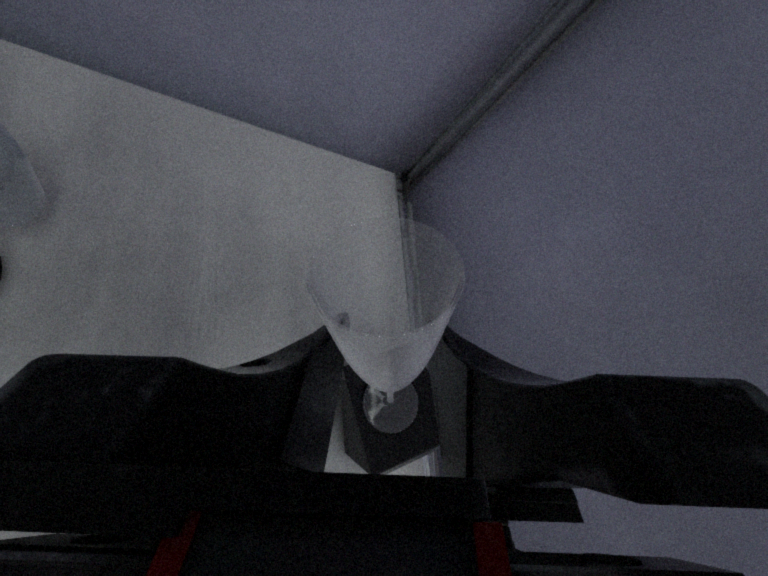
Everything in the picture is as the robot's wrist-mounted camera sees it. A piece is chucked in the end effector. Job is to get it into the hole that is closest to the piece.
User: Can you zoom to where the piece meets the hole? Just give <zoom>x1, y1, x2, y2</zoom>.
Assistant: <zoom>280, 230, 530, 480</zoom>
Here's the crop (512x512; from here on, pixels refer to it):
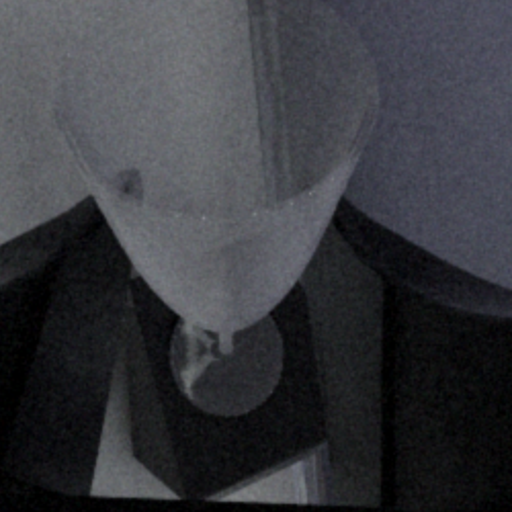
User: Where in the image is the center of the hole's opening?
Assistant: (223, 334)
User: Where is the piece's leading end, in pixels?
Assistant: (226, 350)
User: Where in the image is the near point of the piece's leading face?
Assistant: (228, 416)
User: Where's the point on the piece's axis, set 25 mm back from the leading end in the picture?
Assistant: (225, 338)
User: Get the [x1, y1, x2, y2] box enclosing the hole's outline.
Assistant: [168, 280, 279, 396]
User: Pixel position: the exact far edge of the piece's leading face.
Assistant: (224, 293)
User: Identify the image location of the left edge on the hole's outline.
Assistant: (168, 335)
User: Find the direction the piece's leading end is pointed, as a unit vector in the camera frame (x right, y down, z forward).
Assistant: [0.03, 0.60, 0.80]
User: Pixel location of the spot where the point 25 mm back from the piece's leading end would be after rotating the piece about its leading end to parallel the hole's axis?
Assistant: (225, 334)
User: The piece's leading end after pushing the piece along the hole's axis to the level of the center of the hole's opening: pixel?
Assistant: (226, 352)
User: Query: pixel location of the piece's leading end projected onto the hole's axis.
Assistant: (223, 332)
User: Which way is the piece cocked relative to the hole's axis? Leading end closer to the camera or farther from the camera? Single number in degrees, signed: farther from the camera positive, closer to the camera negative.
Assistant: 3
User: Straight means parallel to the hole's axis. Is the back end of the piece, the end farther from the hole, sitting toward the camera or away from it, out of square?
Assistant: Toward the camera
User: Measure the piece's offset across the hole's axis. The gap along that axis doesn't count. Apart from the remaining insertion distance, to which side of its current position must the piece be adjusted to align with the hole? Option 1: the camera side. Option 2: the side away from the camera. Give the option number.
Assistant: 2
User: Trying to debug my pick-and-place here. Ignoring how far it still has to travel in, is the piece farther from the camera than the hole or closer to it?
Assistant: Closer
